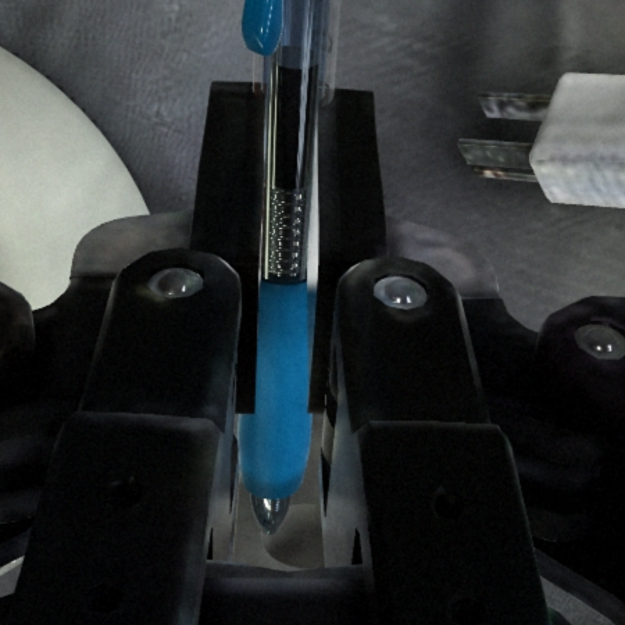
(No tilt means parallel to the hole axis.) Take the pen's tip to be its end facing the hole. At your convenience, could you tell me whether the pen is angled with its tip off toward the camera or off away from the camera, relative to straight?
Away
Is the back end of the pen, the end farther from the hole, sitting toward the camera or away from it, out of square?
Toward the camera
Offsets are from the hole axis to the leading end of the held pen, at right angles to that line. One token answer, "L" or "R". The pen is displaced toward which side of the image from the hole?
L
